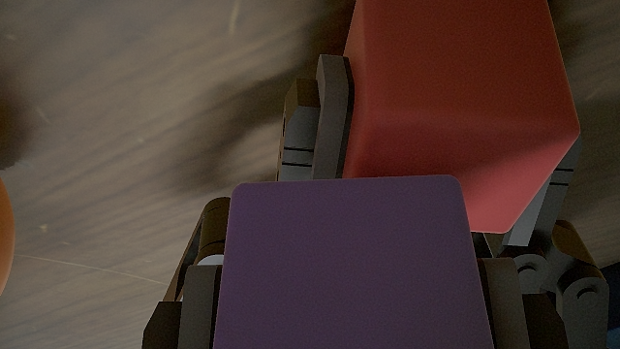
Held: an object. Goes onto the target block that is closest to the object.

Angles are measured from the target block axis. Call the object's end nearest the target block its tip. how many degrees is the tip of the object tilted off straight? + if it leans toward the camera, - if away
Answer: -11°
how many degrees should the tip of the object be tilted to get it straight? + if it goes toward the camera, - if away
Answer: +11°
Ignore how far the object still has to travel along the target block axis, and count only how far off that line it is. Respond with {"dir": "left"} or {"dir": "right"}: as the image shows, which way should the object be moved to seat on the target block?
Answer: {"dir": "right"}
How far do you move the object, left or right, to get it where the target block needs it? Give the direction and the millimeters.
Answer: 21.7 mm right
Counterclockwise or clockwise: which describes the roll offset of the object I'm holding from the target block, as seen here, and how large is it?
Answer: Counterclockwise, 10°.
